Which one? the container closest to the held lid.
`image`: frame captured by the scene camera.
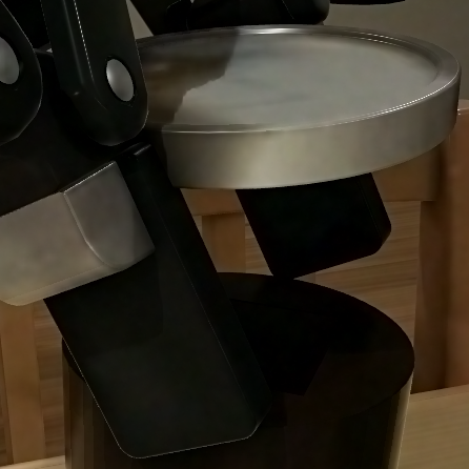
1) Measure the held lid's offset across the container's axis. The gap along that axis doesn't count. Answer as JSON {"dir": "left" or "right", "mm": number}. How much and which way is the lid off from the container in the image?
{"dir": "left", "mm": 1}

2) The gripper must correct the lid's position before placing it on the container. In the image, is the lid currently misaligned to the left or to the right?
To the left

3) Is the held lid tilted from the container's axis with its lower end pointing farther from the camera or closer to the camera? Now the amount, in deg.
farther, 3°
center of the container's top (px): [235, 337]
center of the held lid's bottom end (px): [243, 119]
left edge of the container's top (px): [62, 327]
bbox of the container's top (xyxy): [60, 271, 415, 428]
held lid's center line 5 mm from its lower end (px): [243, 83]
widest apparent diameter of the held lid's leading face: 412 px
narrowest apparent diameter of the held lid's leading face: 120 px
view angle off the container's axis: 64°
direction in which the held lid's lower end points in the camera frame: [0.07, 0.85, 0.52]
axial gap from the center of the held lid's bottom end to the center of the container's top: 34 mm
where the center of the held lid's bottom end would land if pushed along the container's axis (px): [230, 337]
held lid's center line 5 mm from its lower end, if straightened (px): [246, 82]
